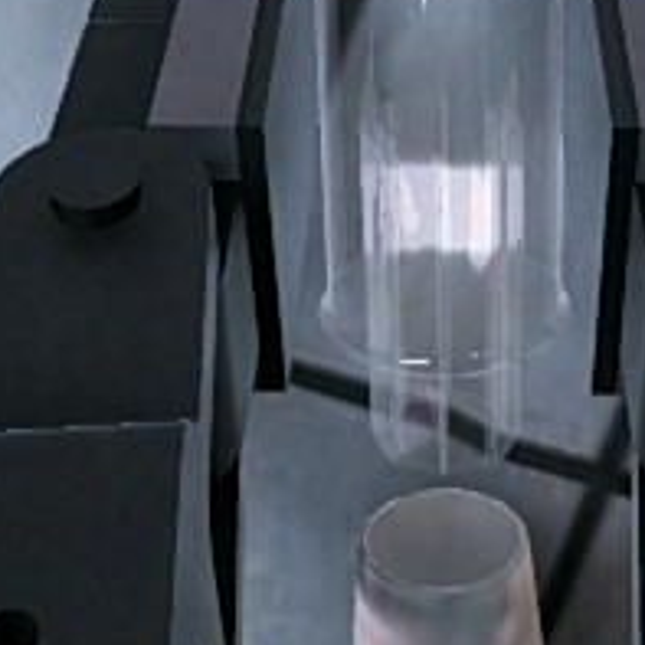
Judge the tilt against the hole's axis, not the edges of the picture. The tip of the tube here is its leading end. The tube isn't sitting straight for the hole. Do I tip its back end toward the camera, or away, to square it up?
Away

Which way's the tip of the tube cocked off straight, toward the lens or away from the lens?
Away

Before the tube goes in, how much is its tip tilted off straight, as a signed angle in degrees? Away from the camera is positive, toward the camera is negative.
+2°

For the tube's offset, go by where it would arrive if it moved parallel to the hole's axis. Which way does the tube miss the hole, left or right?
right

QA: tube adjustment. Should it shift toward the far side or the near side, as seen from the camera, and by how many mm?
Near side, 4 mm

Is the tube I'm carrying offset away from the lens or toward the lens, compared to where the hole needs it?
It's offset away from the lens.

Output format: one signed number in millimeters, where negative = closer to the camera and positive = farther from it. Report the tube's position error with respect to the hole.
4
